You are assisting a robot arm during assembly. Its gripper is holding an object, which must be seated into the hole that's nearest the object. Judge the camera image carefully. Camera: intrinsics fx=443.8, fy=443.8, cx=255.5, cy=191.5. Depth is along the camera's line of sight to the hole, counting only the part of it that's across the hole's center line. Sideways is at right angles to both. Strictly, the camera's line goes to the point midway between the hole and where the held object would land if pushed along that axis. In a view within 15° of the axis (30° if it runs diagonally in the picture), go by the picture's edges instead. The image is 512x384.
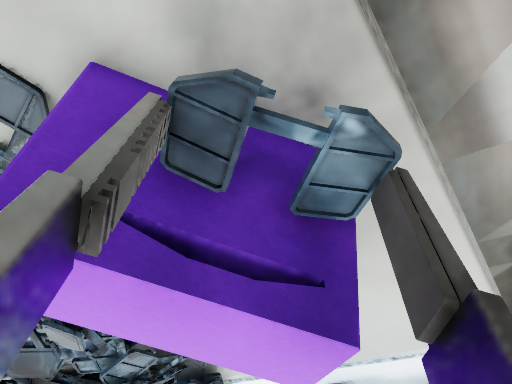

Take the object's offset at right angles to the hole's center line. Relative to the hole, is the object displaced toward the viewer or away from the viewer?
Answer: Away from the viewer
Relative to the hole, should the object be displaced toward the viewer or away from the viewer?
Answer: Toward the viewer
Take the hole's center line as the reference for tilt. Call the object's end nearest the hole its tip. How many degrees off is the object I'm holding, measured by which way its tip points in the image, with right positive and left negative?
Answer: 4°
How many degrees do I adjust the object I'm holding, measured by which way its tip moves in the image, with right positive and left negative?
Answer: -4°
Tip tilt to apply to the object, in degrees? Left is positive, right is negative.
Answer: +4°
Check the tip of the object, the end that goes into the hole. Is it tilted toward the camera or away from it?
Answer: Away from it
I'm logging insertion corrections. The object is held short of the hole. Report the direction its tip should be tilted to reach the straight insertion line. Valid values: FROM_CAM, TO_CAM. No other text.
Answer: TO_CAM
